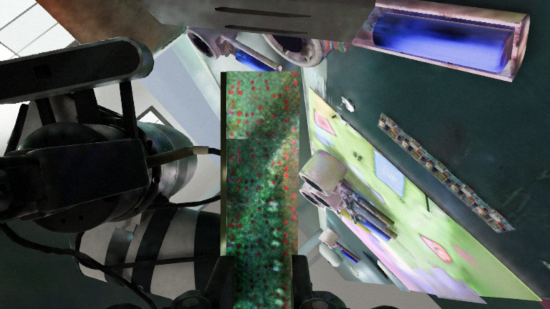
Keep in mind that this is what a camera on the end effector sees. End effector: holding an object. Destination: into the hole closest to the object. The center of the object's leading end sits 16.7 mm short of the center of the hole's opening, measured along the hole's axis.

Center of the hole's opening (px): (265,30)
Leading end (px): (260,71)
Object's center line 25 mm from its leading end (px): (259,131)
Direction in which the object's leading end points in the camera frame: [0.01, -1.00, -0.06]
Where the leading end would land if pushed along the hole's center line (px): (264,32)
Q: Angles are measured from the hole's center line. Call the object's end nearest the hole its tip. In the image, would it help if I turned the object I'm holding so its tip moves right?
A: Yes
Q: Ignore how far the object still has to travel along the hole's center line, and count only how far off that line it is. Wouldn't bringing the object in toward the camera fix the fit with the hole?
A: Yes
